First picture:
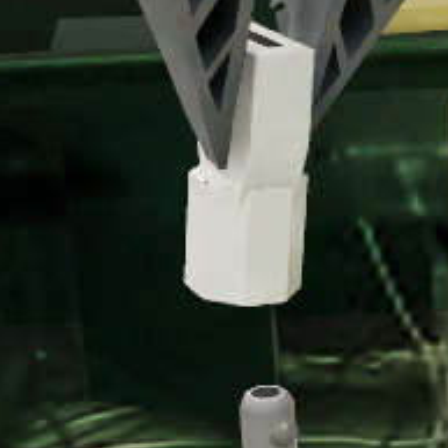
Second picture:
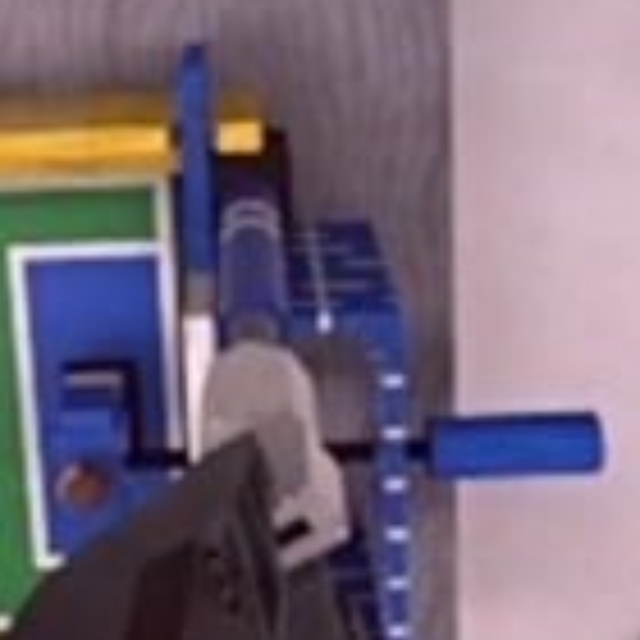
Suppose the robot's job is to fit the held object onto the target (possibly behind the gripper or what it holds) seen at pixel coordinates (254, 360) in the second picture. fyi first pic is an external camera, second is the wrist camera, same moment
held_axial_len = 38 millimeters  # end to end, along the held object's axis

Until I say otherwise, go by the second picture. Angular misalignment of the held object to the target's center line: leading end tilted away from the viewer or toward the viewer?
toward
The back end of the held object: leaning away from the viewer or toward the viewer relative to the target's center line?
away
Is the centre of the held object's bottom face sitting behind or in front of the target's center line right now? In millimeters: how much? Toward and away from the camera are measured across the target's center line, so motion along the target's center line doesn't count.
in front, 2.2 mm
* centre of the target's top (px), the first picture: (265, 392)
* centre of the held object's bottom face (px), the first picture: (242, 287)
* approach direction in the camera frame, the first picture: [0.12, 0.94, 0.32]
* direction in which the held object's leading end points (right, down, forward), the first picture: [-0.01, 0.94, 0.34]
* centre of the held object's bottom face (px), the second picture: (255, 391)
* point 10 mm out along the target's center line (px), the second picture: (255, 385)
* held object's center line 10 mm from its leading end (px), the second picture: (256, 427)
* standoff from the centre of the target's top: 17.3 mm
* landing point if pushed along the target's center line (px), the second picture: (253, 348)
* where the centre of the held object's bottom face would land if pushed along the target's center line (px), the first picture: (251, 392)
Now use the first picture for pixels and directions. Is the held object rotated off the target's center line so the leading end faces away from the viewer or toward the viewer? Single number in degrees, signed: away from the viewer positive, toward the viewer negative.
1
